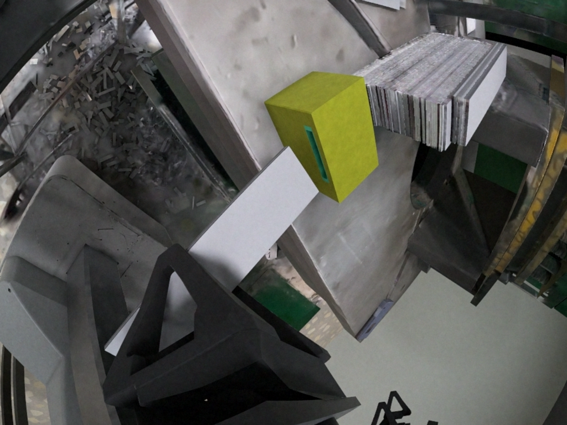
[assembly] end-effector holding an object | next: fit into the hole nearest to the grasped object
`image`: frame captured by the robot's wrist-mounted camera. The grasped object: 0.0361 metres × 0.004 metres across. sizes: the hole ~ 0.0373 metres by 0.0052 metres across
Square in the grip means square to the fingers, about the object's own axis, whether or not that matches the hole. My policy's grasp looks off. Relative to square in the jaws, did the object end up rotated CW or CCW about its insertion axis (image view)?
CCW
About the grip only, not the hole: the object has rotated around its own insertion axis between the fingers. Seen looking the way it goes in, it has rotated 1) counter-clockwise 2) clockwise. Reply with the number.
1
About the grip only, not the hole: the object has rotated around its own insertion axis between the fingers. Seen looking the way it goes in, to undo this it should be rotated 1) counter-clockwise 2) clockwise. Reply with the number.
2
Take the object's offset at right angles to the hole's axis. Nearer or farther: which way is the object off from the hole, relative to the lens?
Farther
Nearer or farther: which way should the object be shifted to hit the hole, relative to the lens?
Nearer
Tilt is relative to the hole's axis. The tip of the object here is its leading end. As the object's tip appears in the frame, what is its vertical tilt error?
Tip tilted up
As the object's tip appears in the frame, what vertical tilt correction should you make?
Tip tilted down
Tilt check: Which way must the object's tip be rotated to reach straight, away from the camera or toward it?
The tip must be rotated 3° toward the camera.
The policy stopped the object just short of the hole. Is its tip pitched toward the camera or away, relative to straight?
Its tip is pitched away from the camera.
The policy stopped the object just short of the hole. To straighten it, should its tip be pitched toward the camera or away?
Its tip should be pitched toward the camera.
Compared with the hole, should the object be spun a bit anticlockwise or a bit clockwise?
clockwise
